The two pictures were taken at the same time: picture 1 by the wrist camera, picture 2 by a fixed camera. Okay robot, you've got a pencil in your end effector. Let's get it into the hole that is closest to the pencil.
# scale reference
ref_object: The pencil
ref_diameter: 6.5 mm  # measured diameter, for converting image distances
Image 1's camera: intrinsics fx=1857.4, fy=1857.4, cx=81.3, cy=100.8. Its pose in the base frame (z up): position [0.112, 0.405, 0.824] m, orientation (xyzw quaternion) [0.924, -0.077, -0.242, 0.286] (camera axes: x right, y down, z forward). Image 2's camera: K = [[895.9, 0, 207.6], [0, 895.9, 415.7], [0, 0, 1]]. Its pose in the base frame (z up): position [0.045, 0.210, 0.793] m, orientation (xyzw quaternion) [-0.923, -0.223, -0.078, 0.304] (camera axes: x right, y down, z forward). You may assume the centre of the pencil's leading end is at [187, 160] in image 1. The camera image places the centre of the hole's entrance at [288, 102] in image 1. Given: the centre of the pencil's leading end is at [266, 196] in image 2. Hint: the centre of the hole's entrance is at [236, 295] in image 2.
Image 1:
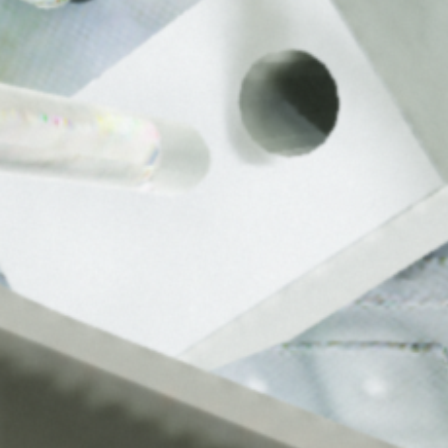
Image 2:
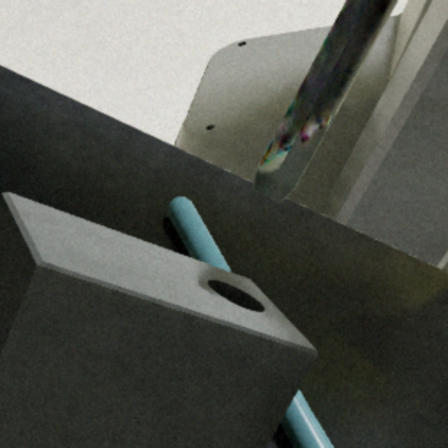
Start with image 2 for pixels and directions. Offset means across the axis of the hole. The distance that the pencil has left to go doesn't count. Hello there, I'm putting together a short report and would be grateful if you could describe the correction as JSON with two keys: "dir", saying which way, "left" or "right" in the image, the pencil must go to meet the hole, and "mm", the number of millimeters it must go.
{"dir": "right", "mm": 3}
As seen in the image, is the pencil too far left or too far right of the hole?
Too far left
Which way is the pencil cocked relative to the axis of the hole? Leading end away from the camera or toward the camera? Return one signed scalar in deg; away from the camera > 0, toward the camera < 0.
-7.8
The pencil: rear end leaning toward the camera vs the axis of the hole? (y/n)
no
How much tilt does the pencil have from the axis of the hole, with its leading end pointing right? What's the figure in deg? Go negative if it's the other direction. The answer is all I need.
-1.9
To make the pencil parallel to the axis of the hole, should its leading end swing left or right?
right
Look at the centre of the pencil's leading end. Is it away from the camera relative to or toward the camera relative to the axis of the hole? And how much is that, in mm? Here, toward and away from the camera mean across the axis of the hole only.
4 mm toward
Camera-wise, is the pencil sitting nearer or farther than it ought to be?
nearer
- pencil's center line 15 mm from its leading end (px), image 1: [111, 147]
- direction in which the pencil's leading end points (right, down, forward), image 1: [0.46, 0.10, 0.88]
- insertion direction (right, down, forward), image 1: [0.49, -0.04, 0.87]
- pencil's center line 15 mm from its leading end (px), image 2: [316, 103]
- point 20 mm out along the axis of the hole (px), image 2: [293, 181]
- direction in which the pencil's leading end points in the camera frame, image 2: [-0.47, 0.85, 0.23]
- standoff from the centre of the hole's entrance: 17 mm
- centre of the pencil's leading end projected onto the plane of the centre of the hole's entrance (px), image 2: [217, 293]
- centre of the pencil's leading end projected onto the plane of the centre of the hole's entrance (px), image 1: [264, 149]
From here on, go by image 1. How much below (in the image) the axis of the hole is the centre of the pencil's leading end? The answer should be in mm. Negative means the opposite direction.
4
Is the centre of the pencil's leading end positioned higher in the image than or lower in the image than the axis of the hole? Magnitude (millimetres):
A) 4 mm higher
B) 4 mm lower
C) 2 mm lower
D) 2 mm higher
B
